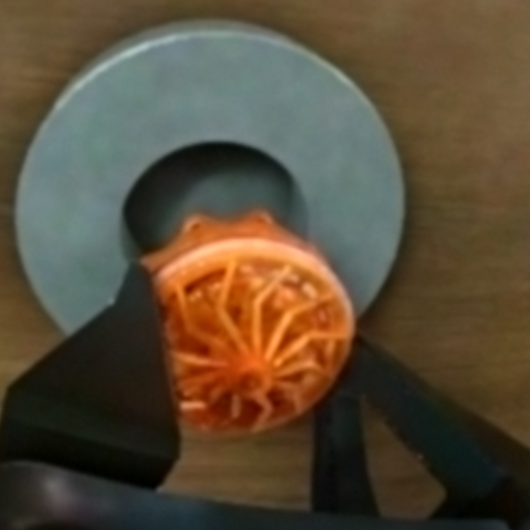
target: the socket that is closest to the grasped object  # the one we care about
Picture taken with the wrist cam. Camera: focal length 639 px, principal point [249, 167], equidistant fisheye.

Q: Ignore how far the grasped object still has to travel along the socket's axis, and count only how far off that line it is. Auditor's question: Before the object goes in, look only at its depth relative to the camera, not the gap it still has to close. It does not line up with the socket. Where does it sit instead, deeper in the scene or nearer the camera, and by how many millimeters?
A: Deeper in the scene, 9 mm
